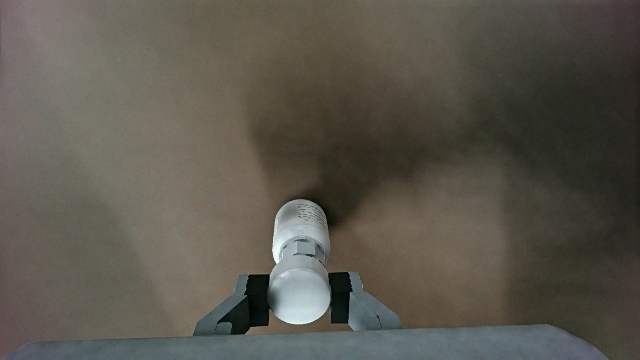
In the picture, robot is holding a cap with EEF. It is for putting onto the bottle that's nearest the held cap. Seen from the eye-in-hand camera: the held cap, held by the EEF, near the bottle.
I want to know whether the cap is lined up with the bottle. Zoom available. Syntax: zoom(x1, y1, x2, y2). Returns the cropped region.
zoom(260, 200, 360, 300)
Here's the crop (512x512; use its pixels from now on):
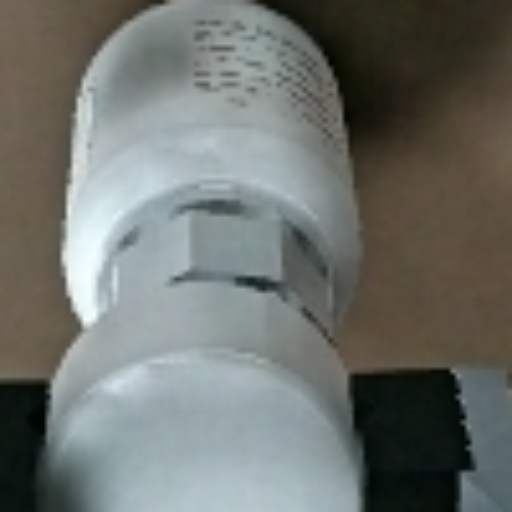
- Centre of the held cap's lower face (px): [201, 416]
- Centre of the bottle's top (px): [217, 366]
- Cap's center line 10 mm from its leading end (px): [201, 476]
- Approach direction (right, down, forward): [-0.06, -0.40, 0.91]
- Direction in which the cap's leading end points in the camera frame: [-0.05, -0.29, 0.96]
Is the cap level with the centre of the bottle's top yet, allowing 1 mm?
No
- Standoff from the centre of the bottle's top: 10 mm
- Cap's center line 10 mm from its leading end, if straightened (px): [202, 487]
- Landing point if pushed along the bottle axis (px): [200, 350]
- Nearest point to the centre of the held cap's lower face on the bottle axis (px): [219, 433]
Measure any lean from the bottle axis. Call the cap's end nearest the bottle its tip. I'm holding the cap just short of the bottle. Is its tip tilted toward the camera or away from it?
Away from the camera.
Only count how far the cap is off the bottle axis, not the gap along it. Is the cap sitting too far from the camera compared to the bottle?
No
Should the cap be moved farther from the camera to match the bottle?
Yes
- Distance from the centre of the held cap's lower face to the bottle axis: 3 mm
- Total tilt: 7.1°
